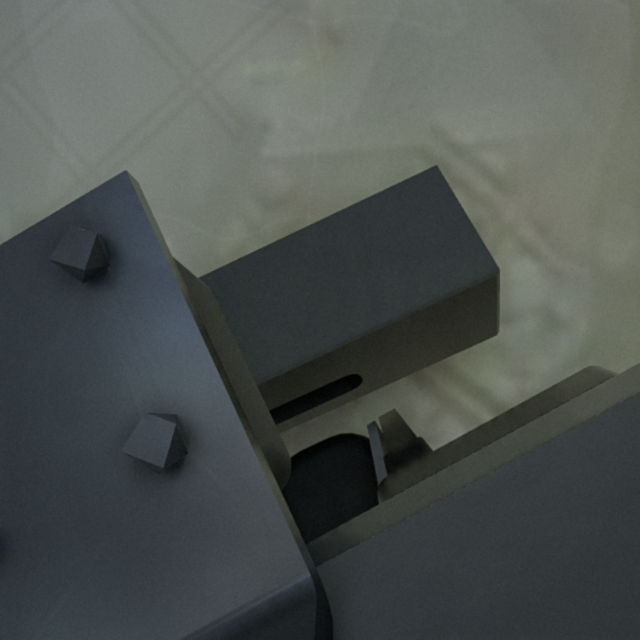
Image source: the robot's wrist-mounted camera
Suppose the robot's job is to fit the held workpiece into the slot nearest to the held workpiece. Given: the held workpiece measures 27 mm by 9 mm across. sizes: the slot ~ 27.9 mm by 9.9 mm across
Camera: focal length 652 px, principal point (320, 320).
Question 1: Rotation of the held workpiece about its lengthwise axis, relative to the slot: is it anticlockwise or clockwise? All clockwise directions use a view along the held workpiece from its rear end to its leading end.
clockwise

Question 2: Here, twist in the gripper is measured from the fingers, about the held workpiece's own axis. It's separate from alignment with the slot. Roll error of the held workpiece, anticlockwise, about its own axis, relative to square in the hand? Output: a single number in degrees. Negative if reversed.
-5

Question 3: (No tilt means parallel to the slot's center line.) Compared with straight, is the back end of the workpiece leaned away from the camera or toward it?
Away from the camera

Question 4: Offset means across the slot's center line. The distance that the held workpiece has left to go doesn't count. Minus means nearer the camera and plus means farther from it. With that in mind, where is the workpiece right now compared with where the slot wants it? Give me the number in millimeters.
+7.6 mm

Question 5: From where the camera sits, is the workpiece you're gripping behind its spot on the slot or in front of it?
Behind

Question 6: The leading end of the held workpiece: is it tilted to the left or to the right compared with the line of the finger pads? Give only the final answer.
right

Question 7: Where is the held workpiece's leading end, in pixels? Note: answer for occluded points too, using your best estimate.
(316, 444)

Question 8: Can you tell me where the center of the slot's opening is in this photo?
(304, 403)

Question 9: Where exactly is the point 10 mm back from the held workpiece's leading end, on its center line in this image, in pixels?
(334, 485)

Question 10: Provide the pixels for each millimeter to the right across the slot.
4.6

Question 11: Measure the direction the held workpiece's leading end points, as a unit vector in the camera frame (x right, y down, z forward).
[-0.39, -0.84, 0.36]

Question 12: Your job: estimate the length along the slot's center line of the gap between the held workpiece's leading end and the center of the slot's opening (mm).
7.2

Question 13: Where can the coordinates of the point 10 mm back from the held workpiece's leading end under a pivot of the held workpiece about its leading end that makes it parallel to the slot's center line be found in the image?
(332, 485)

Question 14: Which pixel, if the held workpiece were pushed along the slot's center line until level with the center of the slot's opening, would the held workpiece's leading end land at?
(305, 415)
